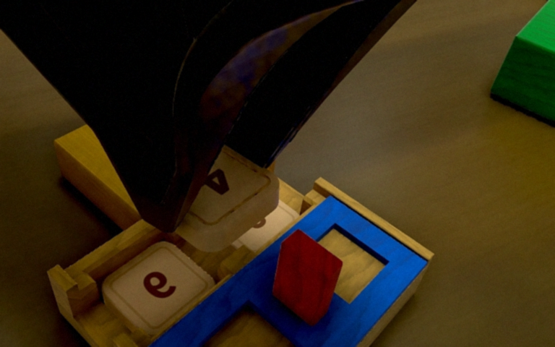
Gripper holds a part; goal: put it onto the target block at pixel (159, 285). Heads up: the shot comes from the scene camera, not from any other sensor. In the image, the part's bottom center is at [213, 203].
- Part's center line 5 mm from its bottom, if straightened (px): [213, 190]
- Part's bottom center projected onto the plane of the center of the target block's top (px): [210, 285]
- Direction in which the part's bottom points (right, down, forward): [-0.03, 0.75, 0.66]

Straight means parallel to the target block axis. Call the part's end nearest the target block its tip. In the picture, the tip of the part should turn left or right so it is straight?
left

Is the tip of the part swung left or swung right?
It's swung right.
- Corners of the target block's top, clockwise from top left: [93, 284], [164, 234], [223, 285], [153, 344]

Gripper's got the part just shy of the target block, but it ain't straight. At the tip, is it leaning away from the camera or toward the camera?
Toward

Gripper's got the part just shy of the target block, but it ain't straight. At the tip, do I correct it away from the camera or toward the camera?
Away
